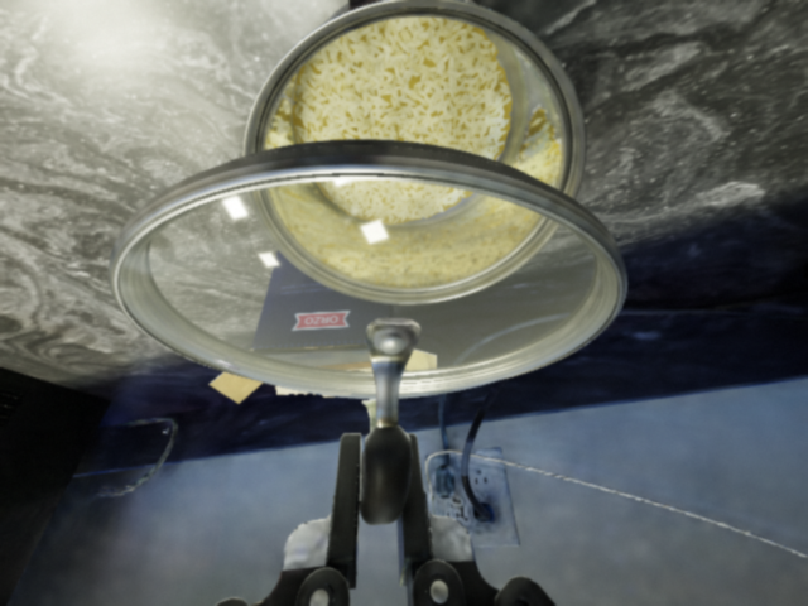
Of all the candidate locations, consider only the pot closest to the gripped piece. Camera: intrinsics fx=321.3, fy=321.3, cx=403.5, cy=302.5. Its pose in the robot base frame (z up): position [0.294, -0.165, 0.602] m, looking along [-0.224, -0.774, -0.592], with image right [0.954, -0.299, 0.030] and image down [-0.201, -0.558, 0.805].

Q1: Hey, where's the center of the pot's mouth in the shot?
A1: (414,211)
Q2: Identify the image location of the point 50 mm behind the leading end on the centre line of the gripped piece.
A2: (378,447)
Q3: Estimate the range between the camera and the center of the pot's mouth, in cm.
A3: 18.6 cm
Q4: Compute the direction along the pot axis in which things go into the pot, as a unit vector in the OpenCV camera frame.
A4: [-0.03, -0.81, 0.59]
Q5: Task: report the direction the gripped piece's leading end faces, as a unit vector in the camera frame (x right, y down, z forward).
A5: [-0.01, -0.88, 0.47]
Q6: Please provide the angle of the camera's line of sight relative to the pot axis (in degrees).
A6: 38°
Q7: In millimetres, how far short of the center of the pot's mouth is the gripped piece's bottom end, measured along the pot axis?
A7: 71.5 mm
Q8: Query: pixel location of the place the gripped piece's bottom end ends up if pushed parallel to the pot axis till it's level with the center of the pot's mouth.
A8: (383,207)
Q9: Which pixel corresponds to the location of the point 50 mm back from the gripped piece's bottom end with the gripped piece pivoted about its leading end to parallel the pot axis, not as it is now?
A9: (379,444)
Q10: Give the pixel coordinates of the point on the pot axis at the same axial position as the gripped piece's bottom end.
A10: (422,319)
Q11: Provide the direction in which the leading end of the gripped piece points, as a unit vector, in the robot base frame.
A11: [0.06, 0.13, -0.99]
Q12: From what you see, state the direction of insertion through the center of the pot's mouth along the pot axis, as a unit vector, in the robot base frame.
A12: [0.00, 0.00, -1.00]
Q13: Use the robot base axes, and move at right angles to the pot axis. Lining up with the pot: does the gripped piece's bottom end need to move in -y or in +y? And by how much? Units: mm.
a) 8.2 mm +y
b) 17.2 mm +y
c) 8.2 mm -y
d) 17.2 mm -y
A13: c
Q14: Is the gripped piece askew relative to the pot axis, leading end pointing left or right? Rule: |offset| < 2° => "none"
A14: none
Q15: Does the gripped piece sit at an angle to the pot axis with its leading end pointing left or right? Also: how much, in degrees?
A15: right, 1°
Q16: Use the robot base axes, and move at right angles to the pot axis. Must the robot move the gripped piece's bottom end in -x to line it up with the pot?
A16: no
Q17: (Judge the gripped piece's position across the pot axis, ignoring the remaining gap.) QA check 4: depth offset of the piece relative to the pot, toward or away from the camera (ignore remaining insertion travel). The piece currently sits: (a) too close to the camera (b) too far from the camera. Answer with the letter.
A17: a
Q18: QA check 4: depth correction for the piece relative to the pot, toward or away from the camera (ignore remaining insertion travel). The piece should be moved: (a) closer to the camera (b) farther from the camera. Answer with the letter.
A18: b
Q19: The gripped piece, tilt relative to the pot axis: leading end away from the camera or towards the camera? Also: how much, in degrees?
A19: towards, 8°
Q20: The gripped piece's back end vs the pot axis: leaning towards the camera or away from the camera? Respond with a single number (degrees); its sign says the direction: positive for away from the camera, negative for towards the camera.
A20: 8
